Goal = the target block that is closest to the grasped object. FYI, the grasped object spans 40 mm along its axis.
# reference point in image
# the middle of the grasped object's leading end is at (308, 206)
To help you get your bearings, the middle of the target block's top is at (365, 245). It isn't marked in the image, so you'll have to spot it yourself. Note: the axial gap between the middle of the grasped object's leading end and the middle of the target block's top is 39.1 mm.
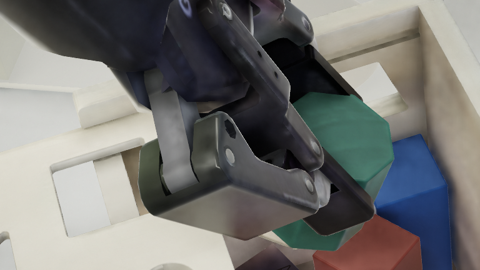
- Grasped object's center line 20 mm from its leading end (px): (322, 171)
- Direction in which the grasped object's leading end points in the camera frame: [-0.21, 0.64, 0.74]
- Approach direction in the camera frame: [0.14, 0.66, 0.74]
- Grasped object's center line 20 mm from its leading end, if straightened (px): (301, 169)
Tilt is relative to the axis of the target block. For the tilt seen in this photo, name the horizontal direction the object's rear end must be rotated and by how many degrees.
Left, 20°
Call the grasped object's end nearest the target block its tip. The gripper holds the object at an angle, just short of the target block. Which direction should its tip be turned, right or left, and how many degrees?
Right, 20 degrees
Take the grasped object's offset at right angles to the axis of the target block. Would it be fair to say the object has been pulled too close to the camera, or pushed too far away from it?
pulled
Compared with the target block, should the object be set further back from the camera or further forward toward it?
Further back
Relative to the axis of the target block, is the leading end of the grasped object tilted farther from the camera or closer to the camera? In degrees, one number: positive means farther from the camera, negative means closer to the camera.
2
